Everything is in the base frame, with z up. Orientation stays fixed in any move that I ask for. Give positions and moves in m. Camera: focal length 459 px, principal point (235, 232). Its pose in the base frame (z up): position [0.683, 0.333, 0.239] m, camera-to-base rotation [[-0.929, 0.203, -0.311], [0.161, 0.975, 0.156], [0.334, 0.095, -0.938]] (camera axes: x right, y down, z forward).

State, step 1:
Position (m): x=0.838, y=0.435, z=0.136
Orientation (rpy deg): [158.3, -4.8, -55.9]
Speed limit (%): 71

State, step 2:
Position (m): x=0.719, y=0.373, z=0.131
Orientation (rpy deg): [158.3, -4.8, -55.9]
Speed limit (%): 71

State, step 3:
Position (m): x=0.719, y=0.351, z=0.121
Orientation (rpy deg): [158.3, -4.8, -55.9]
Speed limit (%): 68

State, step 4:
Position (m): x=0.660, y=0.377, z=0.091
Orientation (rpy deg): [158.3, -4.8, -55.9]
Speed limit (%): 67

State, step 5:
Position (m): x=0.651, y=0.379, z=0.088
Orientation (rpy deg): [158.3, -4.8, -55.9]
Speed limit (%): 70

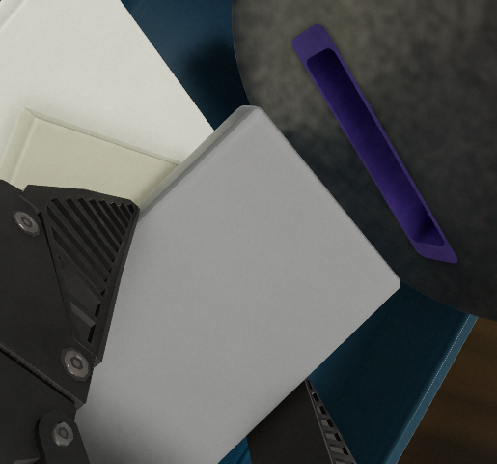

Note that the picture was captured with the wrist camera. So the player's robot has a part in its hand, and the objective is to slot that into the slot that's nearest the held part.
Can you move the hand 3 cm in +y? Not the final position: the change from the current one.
x=0.000, y=0.030, z=0.000
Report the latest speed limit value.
70%
